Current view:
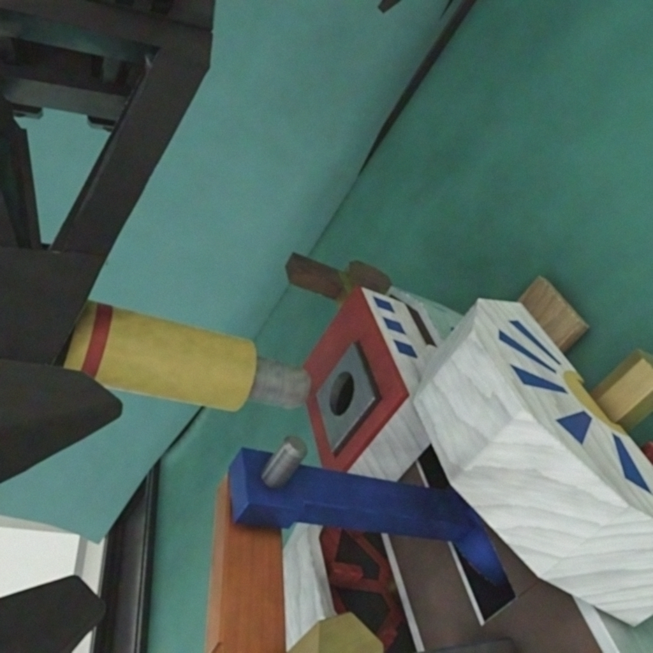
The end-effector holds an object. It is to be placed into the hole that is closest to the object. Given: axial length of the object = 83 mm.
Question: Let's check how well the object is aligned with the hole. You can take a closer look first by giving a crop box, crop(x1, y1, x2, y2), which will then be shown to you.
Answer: crop(70, 240, 390, 560)
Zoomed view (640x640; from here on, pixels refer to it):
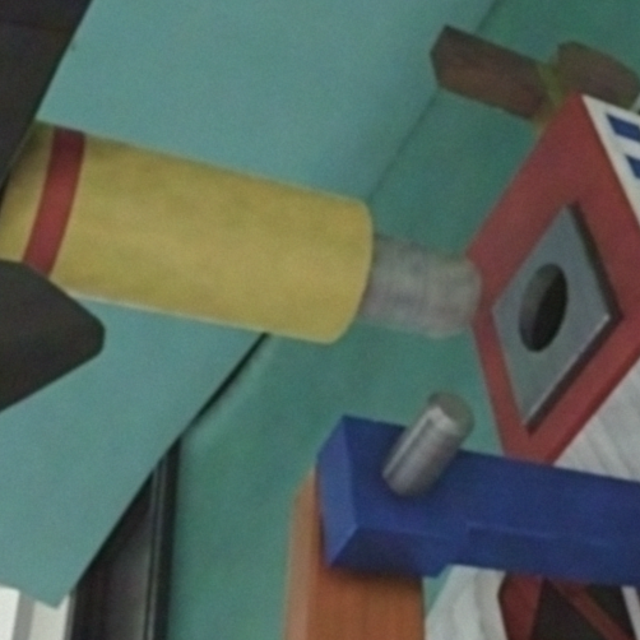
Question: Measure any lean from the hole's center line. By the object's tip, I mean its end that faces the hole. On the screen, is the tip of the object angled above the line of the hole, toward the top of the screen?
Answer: Yes
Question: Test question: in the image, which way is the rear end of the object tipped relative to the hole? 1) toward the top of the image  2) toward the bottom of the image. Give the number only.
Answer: 2
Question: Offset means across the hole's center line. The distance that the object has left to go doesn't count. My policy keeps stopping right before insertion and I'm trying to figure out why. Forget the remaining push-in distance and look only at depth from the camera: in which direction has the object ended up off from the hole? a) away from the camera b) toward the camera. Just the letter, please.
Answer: a
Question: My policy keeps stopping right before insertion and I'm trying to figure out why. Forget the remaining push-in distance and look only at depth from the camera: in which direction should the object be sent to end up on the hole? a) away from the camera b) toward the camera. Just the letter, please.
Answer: b
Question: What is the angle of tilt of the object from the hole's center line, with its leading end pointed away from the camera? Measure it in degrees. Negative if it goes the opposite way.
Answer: 0
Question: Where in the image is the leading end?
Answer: (463, 297)
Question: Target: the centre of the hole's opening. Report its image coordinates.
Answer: (542, 307)
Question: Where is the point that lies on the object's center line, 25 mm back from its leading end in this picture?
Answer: (317, 265)
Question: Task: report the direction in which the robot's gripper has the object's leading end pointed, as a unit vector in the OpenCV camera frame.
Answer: [0.85, 0.24, 0.46]
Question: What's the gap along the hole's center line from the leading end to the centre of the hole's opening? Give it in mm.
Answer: 11.8 mm
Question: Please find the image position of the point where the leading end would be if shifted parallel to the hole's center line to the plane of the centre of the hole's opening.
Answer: (525, 313)
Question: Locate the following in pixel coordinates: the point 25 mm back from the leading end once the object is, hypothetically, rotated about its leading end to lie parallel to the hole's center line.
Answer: (319, 260)
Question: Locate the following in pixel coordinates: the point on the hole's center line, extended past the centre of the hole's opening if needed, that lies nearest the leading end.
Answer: (479, 291)
